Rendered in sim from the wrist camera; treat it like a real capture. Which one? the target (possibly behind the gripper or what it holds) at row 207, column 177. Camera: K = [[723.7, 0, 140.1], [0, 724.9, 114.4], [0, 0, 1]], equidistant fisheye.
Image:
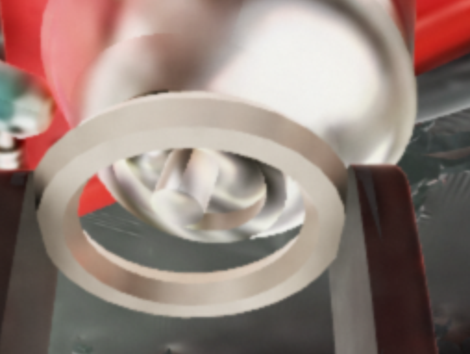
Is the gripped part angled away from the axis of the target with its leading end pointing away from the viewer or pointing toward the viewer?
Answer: Away
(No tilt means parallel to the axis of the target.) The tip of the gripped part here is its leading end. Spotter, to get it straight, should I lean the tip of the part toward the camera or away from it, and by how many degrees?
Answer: Toward the camera, 3.7°
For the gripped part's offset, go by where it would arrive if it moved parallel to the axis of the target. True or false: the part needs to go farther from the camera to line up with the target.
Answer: True
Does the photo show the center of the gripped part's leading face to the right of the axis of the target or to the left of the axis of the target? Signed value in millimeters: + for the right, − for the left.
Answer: 1.6
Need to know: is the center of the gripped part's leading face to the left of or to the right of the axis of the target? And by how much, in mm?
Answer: 1.6 mm right
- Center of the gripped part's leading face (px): (191,203)
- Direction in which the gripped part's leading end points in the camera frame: [0.06, -0.68, 0.73]
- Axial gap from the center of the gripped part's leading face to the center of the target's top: 6.4 mm
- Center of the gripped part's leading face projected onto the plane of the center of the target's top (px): (204,168)
